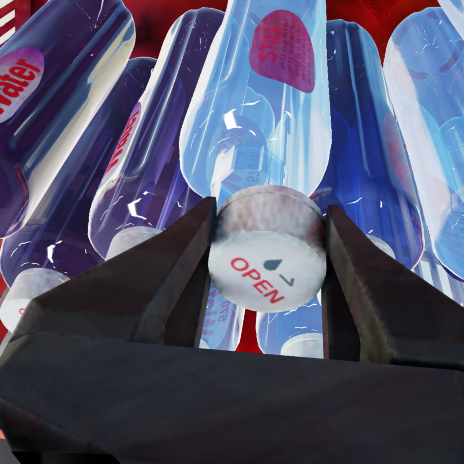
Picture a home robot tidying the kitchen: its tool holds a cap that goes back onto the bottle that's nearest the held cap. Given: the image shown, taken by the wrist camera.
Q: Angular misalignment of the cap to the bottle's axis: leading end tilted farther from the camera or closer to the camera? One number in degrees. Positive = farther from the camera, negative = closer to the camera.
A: -0.9
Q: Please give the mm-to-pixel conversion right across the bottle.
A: 2.9
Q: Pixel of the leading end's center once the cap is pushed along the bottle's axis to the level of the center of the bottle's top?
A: [274, 172]
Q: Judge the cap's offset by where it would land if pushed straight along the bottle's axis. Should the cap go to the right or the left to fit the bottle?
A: It should go to the left.
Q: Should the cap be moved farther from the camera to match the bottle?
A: Yes
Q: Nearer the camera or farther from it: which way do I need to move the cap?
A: Farther from it.
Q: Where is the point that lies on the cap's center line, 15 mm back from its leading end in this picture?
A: [266, 264]
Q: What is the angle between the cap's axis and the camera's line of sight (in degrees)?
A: 40.4°
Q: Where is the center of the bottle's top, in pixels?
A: [246, 199]
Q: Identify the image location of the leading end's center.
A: [270, 228]
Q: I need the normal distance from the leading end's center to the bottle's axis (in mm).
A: 14.9 mm
